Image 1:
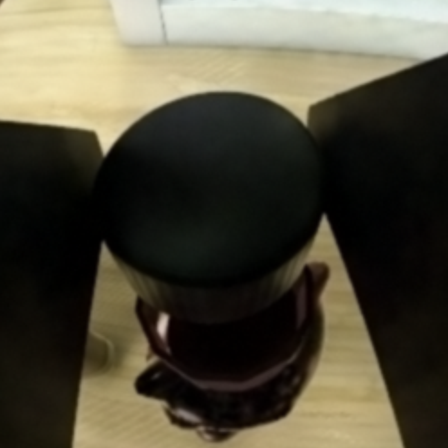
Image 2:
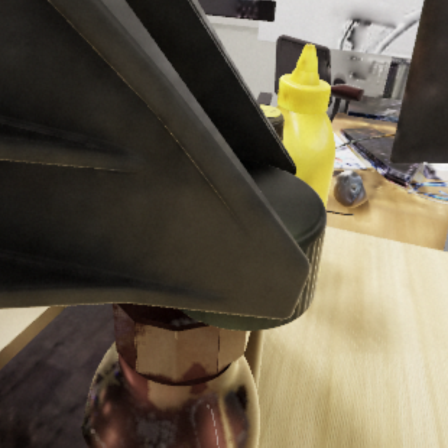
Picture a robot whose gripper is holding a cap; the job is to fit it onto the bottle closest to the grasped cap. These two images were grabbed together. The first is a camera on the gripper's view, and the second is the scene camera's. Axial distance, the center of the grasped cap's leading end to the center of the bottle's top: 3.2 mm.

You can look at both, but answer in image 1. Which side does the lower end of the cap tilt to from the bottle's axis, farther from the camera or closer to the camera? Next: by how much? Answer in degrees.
1° farther
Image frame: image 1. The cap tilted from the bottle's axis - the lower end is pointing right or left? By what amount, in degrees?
0°
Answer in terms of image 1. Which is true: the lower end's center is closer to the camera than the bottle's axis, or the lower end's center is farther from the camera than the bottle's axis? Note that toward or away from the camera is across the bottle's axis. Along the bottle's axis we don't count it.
Farther
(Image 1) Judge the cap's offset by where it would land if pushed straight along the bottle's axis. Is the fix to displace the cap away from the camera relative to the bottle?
No
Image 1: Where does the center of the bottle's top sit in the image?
[223, 293]
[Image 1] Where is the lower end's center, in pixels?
[213, 226]
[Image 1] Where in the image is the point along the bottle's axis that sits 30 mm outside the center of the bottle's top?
[213, 220]
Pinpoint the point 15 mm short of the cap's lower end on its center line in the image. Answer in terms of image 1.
[208, 186]
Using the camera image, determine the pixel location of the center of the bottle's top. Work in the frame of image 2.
[186, 274]
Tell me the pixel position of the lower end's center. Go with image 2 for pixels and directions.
[240, 267]
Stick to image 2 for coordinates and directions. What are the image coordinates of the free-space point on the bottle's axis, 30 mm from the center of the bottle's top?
[188, 157]
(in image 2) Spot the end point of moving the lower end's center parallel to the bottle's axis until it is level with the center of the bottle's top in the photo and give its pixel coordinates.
[239, 278]
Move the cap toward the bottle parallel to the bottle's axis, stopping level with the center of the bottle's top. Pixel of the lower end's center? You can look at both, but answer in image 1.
[214, 233]
